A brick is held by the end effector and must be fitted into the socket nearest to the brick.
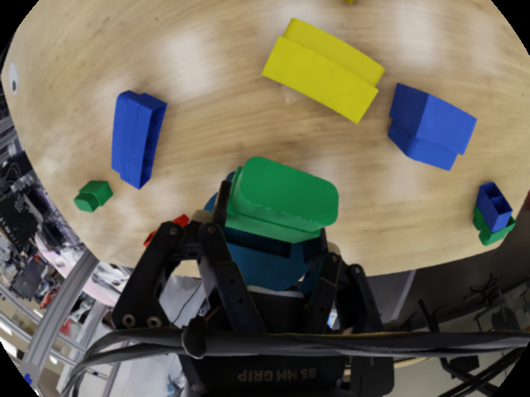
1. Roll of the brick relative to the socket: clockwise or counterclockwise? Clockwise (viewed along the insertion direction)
counterclockwise
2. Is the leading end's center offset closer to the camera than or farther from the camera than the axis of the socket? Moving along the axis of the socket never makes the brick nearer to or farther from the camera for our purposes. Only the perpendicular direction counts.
farther
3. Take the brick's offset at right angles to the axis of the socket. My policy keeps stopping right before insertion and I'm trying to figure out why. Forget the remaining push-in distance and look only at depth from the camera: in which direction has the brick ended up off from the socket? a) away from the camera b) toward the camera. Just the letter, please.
a
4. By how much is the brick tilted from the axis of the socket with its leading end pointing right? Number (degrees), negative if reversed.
-13
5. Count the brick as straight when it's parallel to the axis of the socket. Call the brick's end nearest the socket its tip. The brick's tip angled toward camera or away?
away
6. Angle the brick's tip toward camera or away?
toward
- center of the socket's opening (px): x=258, y=232
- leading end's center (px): x=262, y=215
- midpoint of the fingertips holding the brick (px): x=269, y=201
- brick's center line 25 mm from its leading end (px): x=273, y=207
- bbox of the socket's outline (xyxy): [218, 206, 296, 258]
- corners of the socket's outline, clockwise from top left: x=229, y=206, x=296, y=223, x=290, y=258, x=218, y=240
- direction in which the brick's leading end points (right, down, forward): [-0.32, 0.31, 0.90]
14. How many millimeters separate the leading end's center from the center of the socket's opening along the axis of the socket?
Unclear at this size: probably 13 to 33 mm. A closer look would settle it.
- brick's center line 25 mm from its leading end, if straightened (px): x=266, y=203
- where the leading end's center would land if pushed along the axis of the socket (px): x=259, y=226
